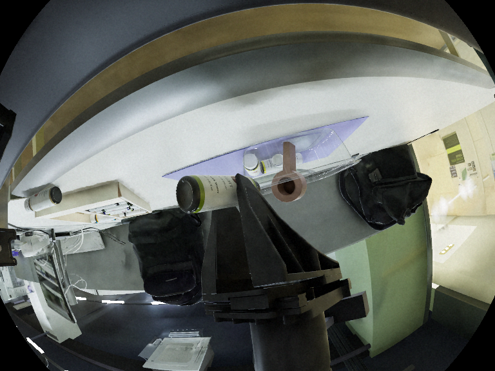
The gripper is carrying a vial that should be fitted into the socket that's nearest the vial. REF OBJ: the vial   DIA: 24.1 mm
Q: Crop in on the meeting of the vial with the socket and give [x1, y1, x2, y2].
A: [160, 80, 330, 250]
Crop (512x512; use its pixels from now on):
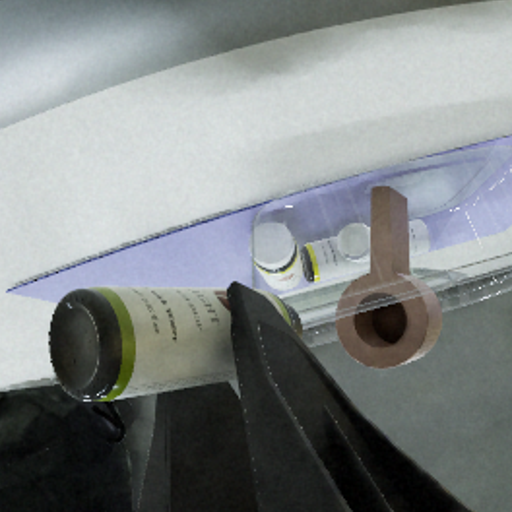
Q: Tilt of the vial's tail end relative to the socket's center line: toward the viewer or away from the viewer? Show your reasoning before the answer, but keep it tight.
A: If it were straight, the vial would be seen about 29° from end-on
It's seen about 36° from end-on
Its tail end leans 36 - 29 = 7° away from the viewer, so its leading end points toward the viewer
Final answer: away
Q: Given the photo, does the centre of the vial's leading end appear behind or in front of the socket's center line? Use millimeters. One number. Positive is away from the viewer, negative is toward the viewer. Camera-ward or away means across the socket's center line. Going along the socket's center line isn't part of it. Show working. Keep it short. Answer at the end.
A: Leading end at (279, 329), socket at (380, 320)
Gap along the axis ≈ 107.4 mm
Pushed straight in, it lands at (389, 320)
Its miss has a component of 9.2 px toward the viewer
Scale that way ≈ 2.03 px/mm
Offset = 9.2 / 2.03 = 4.5 mm
Final answer: -4.5
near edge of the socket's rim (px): (406, 317)
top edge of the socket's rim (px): (377, 292)
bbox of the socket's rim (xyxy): [353, 292, 406, 347]
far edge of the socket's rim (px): (353, 322)
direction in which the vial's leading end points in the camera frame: [0.61, -0.03, 0.79]
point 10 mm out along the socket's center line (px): (373, 320)
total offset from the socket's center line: 4.5 mm
